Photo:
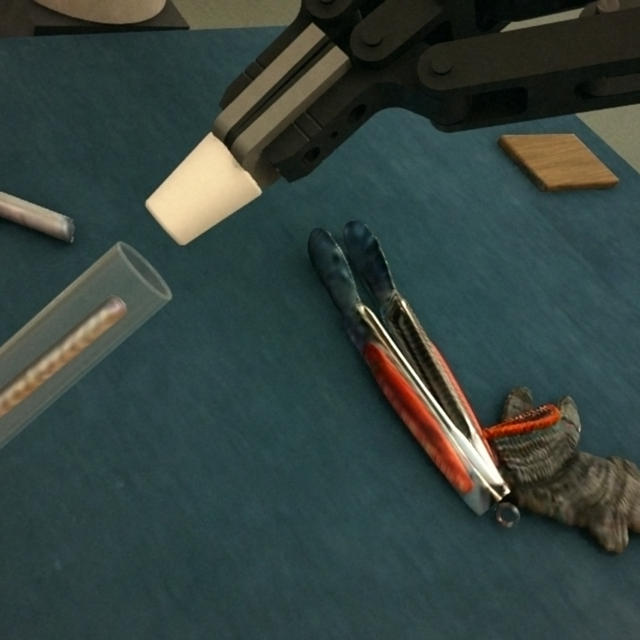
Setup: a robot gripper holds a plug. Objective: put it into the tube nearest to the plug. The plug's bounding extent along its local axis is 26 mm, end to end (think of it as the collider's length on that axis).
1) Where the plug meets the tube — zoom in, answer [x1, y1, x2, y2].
[60, 120, 290, 350]
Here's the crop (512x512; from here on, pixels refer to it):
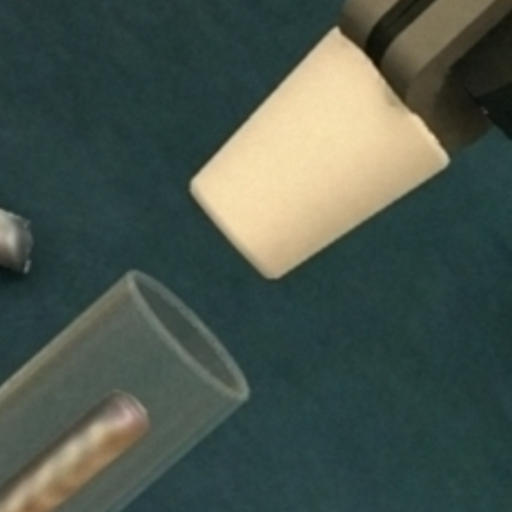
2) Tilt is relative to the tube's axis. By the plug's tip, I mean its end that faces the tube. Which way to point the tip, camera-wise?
Away from the camera.
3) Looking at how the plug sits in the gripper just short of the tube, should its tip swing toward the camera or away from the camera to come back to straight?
Its tip should swing 3.8° away from the camera.
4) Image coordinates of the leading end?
(230, 233)
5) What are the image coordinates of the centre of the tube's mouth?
(191, 333)
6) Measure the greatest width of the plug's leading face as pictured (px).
130 px
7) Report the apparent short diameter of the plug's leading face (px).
10 px
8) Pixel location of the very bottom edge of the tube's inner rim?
(244, 389)
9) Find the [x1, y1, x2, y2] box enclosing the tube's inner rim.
[135, 277, 244, 390]
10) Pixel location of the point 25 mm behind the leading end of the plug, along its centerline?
(388, 100)
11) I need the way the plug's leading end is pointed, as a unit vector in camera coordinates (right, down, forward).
[-0.76, 0.65, 0.00]
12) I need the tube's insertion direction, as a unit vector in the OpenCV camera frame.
[-0.75, 0.66, 0.07]
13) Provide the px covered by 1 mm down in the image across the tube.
8.3
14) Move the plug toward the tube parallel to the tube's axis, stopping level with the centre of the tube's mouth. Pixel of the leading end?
(156, 301)
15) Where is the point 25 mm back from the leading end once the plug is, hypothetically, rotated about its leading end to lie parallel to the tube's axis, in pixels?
(383, 94)
